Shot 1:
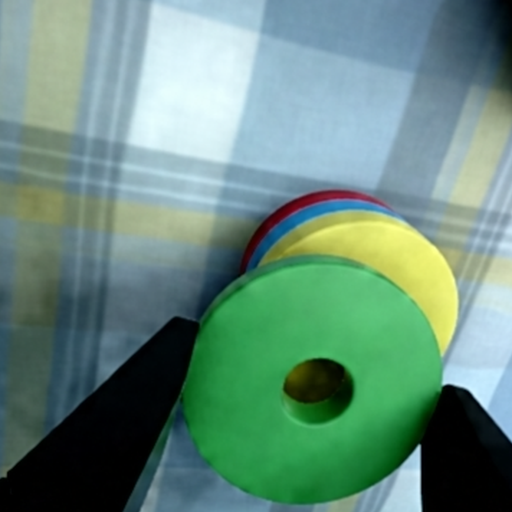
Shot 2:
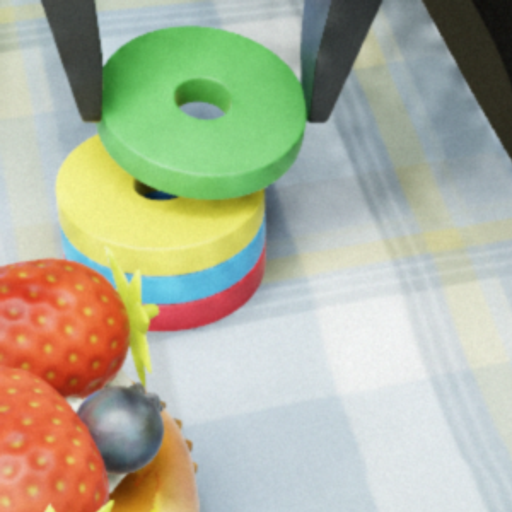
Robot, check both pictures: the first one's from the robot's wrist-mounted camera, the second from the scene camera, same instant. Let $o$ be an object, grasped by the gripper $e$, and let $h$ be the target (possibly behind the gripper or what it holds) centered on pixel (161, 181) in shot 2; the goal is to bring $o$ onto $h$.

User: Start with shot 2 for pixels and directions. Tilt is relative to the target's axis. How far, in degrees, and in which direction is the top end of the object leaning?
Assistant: 6° to the right

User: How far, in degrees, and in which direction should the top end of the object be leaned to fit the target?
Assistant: 6° to the left

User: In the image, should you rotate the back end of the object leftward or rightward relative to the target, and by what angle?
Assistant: Leftward, 6°

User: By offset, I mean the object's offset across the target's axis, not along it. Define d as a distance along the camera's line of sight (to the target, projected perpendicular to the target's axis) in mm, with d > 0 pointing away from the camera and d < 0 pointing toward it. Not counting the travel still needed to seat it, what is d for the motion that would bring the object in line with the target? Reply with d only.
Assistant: -7

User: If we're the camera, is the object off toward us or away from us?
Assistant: away from us

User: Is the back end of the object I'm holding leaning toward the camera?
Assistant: Yes.

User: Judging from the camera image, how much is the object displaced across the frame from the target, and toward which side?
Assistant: 9 mm toward the right

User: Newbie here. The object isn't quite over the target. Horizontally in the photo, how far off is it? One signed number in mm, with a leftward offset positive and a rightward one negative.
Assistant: -9 mm
